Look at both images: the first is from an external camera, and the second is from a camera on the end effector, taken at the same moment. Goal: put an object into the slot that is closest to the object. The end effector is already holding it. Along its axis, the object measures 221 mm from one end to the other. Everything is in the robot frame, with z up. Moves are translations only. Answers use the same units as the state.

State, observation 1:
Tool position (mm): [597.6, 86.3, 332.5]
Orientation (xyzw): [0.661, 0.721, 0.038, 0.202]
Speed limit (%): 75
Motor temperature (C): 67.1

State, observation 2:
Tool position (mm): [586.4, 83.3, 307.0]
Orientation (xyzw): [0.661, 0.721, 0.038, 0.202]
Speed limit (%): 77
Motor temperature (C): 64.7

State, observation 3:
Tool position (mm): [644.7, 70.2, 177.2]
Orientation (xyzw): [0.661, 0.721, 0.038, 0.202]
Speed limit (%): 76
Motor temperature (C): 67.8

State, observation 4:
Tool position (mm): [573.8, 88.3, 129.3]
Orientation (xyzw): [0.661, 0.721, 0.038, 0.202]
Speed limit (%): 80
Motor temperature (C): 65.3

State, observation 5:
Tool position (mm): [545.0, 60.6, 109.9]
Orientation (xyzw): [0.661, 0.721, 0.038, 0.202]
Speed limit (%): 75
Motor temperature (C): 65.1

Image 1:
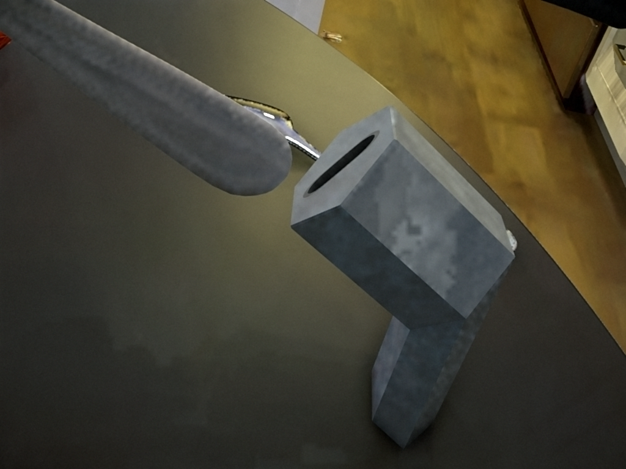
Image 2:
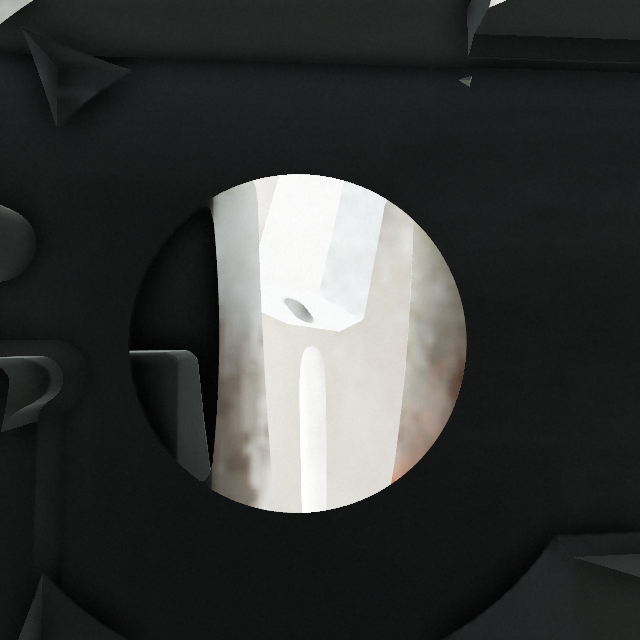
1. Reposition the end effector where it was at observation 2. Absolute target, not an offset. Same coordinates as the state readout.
[586.4, 83.3, 307.0]
